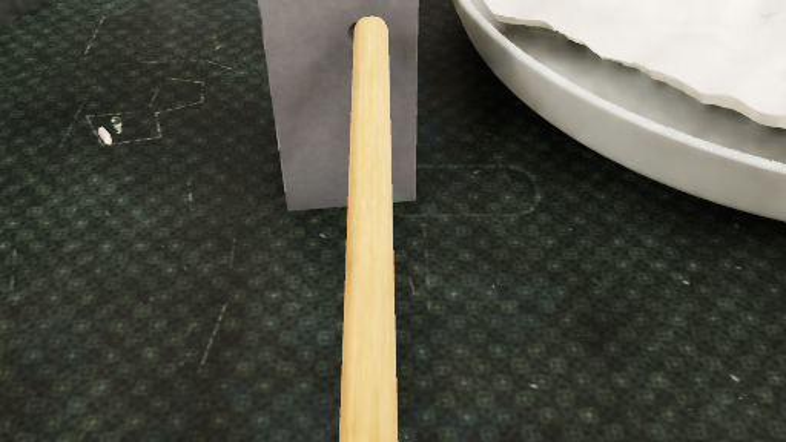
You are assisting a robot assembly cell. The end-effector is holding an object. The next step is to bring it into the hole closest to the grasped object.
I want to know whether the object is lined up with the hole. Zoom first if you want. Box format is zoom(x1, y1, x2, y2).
zoom(310, 0, 490, 180)
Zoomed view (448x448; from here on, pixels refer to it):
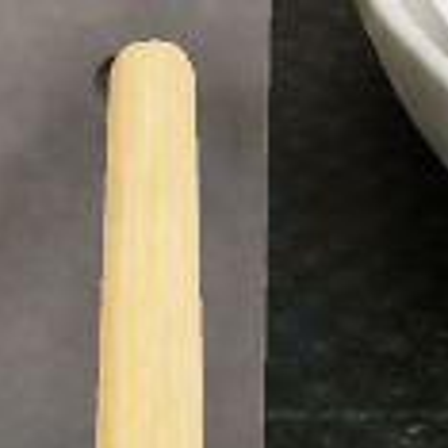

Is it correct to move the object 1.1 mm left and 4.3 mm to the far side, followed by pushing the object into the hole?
No. Swing the object's rear end 6 degrees right and 5 degrees to the near side, pivoting on its leading end. Then make that move, and slide it straight in.
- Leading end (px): (152,68)
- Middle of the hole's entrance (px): (138,90)
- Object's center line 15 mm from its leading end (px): (151,224)
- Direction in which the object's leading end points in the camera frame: [-0.01, -0.77, 0.64]
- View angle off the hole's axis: 32 degrees
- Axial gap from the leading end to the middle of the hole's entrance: 4.6 mm
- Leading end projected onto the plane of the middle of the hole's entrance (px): (146,31)
